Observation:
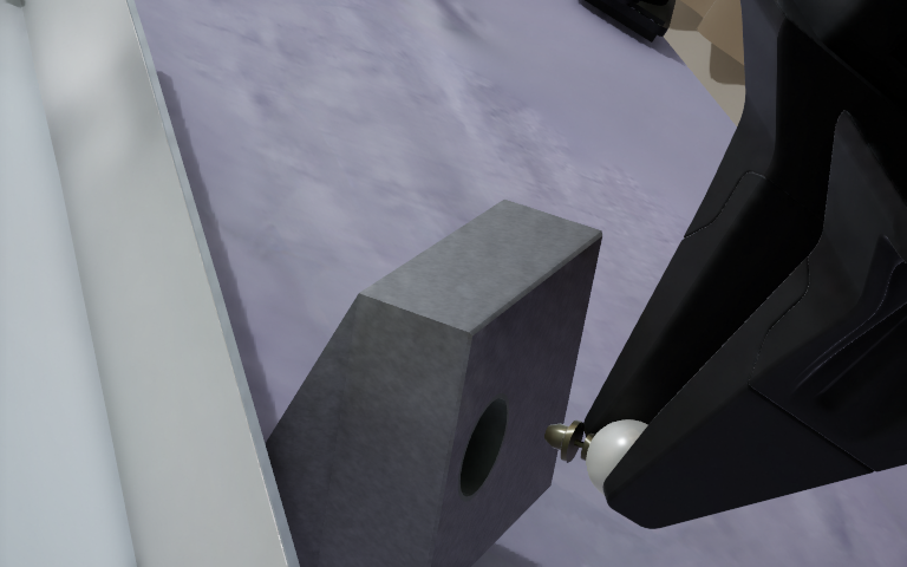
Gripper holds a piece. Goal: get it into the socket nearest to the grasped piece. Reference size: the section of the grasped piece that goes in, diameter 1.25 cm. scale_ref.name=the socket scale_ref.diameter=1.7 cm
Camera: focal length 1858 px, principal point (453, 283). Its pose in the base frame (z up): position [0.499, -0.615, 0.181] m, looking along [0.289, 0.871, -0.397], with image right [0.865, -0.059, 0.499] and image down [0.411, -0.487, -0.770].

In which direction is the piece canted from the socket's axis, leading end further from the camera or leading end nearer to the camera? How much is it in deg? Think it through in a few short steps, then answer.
If it were straight, the piece would be seen about 74° from end-on
It's seen about 74° from end-on
Its tail end leans 74 - 74 = 0°
Answer: 0°

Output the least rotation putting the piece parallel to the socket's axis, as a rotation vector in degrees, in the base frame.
[0, 0, 0]

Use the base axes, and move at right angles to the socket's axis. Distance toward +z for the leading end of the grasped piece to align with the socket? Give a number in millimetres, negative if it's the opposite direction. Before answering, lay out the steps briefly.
Move toward the bottom of the picture ≈ 5.8 mm, along [0.06, -0.49, -0.87]
Move further from the camera ≈ 7.7 mm, along [0.60, 0.71, -0.36]
z: 5.8 × -0.87 + 7.7 × -0.36 = -7.8 mm
Answer: -7.8

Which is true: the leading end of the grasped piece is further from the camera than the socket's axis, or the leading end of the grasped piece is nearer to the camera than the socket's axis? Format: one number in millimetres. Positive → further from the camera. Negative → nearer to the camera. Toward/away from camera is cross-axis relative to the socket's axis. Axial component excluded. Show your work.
Leading end at (546, 431), socket at (484, 447)
Gap along the axis ≈ 11.2 mm
Pushed straight in, it lands at (483, 408)
Its miss has a component of 14.6 px nearer to the camera
Scale that way ≈ 1.89 px/mm
Offset = 14.6 / 1.89 = 7.7 mm
Answer: -7.7

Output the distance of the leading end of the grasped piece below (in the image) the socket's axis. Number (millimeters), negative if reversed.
-5.8

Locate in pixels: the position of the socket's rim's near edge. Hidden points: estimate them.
(468, 442)

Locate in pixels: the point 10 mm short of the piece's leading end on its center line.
(604, 453)

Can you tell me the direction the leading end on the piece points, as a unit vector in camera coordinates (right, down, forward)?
[-0.89, -0.30, 0.35]

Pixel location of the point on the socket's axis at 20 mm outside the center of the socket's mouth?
(596, 489)

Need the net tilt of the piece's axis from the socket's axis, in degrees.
1°
